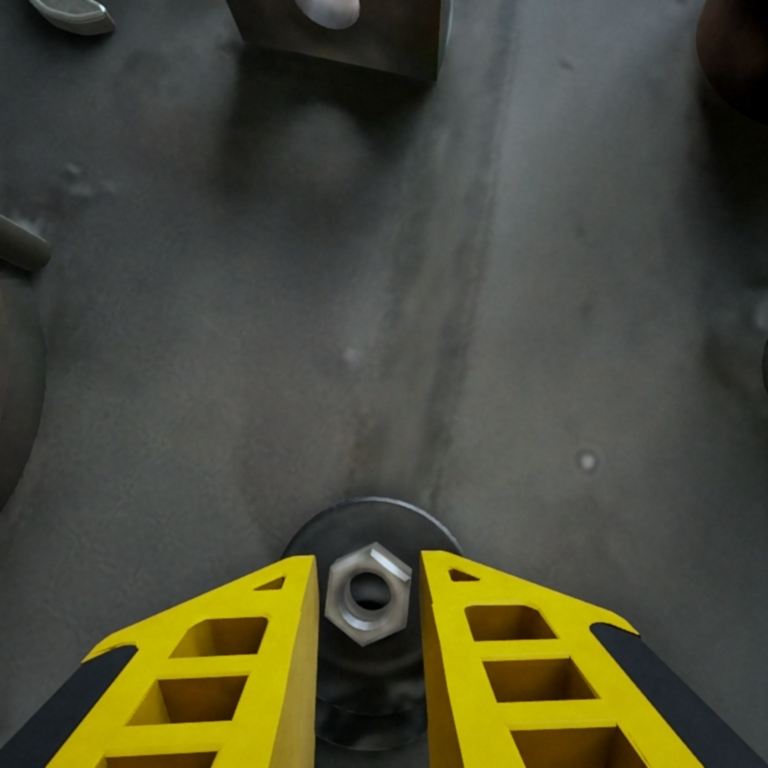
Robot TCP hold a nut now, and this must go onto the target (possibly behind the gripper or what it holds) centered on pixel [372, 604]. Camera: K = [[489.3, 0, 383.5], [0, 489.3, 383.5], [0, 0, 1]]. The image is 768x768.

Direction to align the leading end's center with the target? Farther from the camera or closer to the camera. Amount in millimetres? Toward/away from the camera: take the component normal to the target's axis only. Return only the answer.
4.7 mm farther
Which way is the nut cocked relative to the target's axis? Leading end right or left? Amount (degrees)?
2° right
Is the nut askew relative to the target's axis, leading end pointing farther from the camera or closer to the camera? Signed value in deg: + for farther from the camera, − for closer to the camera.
-1
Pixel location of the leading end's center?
(371, 586)
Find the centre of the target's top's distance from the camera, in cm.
11.2 cm
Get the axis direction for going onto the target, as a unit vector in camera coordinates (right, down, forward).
[0.07, 0.13, 0.99]
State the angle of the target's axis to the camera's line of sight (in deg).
17
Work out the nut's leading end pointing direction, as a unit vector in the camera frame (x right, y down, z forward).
[0.10, 0.13, 0.99]
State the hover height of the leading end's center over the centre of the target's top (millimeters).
5.2
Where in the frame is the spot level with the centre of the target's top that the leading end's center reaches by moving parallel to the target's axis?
(374, 580)
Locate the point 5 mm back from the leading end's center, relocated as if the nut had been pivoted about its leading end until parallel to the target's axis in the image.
(369, 594)
